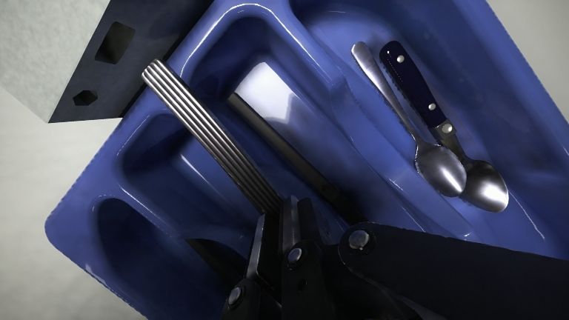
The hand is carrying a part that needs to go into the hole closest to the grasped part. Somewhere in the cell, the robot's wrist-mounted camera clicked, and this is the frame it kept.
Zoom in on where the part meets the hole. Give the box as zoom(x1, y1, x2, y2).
zoom(80, 0, 260, 180)
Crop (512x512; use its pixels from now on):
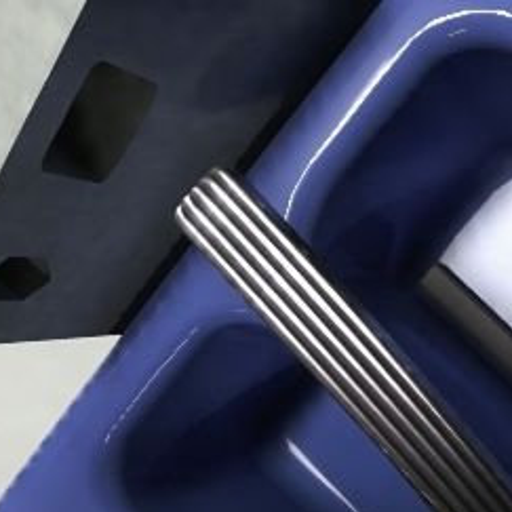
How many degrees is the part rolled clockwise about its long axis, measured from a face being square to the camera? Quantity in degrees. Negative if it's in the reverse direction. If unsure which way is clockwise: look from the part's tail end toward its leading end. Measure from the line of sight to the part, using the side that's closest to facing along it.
-25
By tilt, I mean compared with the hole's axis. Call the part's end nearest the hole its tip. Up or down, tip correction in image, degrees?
Down 5°
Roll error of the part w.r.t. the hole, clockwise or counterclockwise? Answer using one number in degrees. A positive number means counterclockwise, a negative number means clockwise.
-1
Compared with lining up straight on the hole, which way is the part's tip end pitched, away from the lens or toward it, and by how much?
Toward the lens, 5°
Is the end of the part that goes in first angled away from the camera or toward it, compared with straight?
toward
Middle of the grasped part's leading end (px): (202, 191)
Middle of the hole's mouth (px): (102, 127)
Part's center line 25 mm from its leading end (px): (325, 328)
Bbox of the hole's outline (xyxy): [42, 63, 155, 181]
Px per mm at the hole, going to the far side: 6.4
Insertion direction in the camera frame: [-0.71, -0.69, -0.13]
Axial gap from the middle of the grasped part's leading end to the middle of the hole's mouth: 15.0 mm
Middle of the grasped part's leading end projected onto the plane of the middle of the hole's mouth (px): (119, 112)
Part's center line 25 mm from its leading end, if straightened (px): (334, 314)
